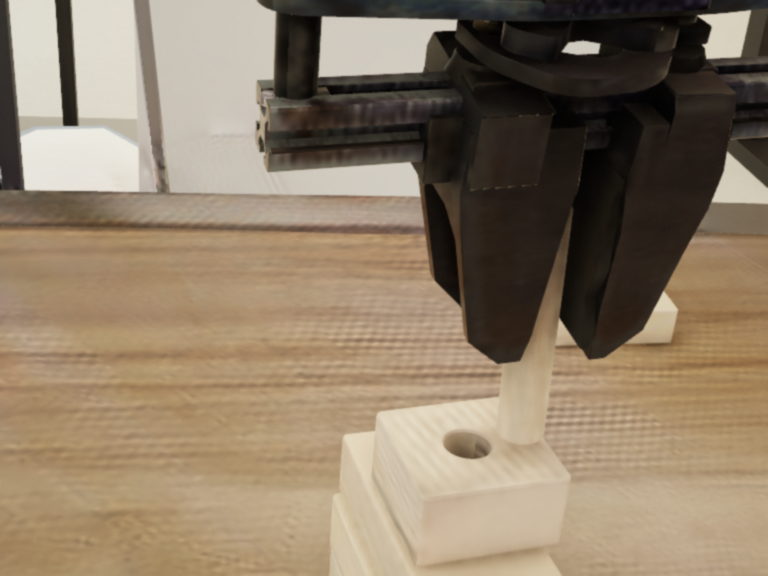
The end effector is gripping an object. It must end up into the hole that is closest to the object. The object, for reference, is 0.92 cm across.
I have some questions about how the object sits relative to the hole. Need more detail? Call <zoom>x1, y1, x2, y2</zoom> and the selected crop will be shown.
<zoom>430, 280, 700, 550</zoom>
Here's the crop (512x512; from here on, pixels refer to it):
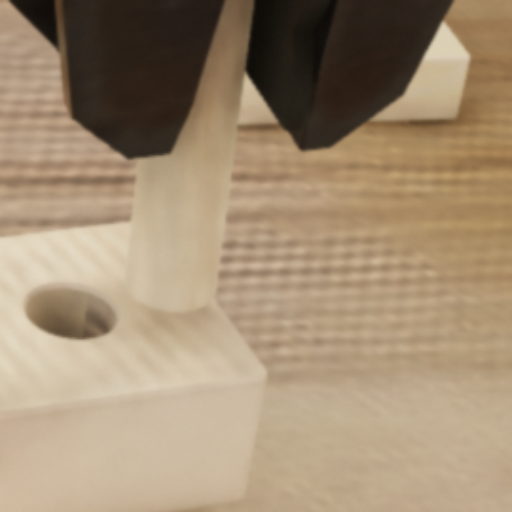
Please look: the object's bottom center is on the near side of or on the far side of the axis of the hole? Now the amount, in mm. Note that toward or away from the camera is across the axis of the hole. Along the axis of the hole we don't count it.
0.3 mm to the near side
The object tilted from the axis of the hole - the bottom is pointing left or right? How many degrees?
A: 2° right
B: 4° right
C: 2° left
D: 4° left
A
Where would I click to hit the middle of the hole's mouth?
(71, 308)
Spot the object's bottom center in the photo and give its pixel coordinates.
(170, 288)
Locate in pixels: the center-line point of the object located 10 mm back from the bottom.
(179, 204)
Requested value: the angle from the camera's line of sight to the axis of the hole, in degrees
55
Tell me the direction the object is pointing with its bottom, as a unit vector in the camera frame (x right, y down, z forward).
[-0.04, 0.89, 0.46]
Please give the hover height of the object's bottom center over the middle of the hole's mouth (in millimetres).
4.5
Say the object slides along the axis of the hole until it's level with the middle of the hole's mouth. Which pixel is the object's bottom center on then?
(164, 324)
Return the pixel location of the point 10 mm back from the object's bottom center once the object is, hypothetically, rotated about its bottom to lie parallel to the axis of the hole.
(182, 205)
